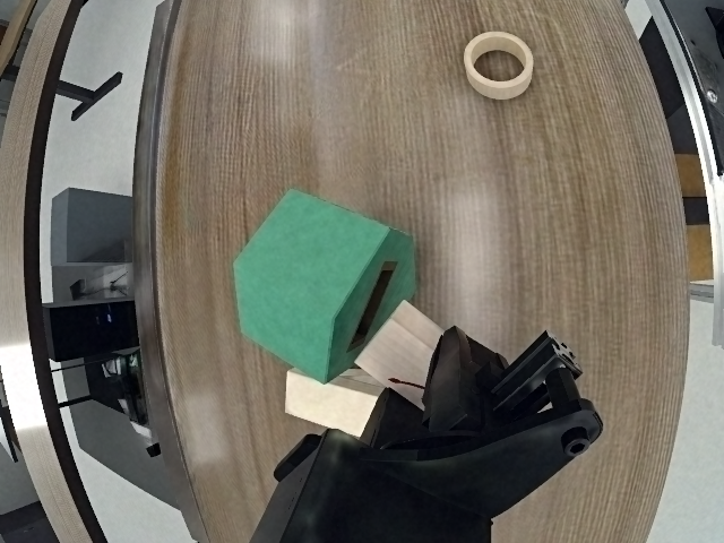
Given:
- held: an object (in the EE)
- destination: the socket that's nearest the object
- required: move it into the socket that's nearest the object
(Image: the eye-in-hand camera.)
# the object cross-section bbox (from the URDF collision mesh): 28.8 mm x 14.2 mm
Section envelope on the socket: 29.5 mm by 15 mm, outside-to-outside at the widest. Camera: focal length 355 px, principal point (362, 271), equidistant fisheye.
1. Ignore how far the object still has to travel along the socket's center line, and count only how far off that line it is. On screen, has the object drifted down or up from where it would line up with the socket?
Down

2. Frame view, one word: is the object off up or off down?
down

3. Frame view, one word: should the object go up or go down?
up

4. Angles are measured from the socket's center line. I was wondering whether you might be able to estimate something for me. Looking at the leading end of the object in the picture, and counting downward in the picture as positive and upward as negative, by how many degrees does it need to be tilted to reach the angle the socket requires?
+11°

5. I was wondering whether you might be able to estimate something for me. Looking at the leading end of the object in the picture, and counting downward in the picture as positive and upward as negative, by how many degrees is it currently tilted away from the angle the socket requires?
-11°

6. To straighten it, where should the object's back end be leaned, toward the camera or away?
It should be leaned toward the camera.

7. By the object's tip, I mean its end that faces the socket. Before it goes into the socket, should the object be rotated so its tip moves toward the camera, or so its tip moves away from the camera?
It should be rotated so its tip moves away from the camera.
